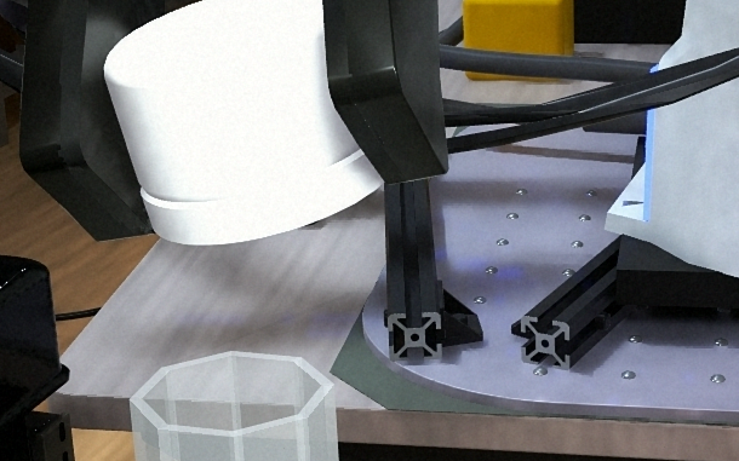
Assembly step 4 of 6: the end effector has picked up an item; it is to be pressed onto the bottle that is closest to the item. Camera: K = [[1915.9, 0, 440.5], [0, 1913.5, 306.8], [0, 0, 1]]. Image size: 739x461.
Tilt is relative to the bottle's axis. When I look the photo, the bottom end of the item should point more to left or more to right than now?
left

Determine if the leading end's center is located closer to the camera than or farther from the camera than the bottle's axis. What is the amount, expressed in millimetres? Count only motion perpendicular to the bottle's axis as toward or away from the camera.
closer, 0.9 mm

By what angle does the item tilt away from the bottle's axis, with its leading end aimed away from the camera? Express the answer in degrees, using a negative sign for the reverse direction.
1
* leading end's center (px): [277, 188]
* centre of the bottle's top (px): [232, 391]
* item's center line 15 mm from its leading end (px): [238, 64]
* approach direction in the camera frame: [0.03, 0.92, 0.39]
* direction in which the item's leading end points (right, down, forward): [0.25, 0.88, 0.41]
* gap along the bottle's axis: 25.2 mm
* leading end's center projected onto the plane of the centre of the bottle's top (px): [290, 390]
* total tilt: 13 degrees
